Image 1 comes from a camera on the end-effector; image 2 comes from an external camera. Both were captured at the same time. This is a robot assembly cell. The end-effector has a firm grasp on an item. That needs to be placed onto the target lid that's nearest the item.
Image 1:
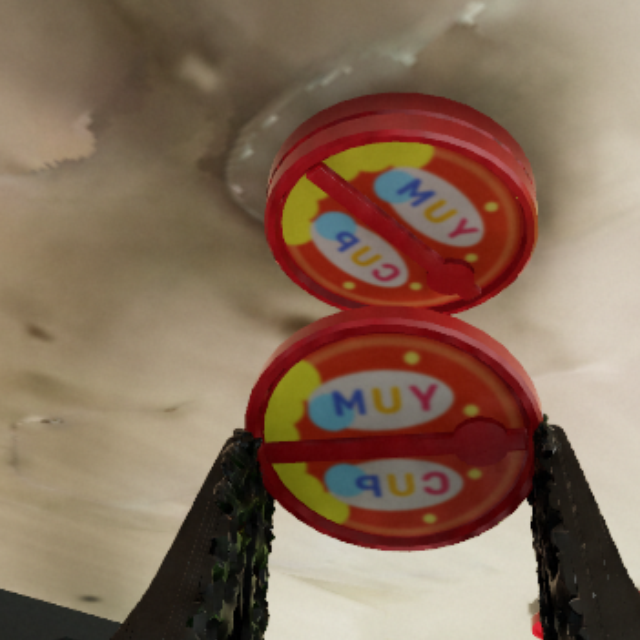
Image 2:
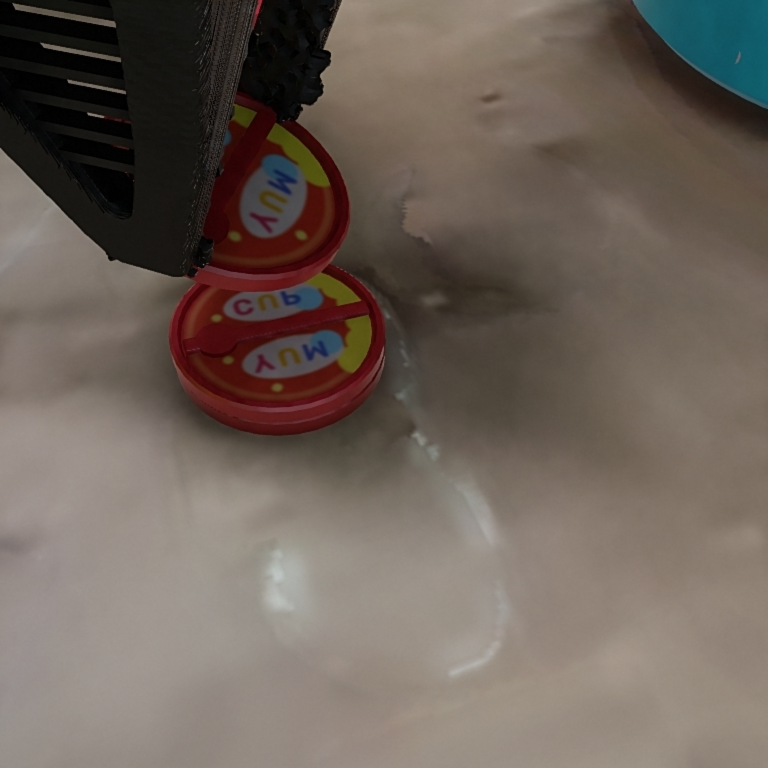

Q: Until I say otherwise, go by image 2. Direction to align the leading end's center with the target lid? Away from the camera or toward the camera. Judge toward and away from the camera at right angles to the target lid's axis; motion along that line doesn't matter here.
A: toward
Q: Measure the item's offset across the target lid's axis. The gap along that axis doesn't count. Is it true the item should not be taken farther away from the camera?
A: Yes
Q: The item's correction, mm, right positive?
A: 8.3 mm
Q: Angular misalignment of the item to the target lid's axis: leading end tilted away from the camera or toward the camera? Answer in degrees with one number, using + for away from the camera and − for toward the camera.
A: +9.8
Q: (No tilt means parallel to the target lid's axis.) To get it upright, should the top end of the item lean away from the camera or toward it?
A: away
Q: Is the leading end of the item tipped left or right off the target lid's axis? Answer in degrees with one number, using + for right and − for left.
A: -19.1
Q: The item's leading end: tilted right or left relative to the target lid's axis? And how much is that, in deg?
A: 19.1° left
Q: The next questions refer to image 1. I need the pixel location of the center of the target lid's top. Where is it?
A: (400, 240)
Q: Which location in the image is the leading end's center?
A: (394, 432)
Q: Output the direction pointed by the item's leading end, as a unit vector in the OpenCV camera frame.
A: [0.09, -0.58, 0.81]
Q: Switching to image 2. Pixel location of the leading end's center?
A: (226, 188)
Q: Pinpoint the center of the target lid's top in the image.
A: (278, 324)
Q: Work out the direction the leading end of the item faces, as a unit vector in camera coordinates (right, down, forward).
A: [-0.41, 0.49, 0.77]
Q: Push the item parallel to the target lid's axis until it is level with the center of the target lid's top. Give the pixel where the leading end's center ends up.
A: (241, 312)
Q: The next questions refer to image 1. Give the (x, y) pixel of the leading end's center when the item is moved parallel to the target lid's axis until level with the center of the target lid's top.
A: (401, 274)
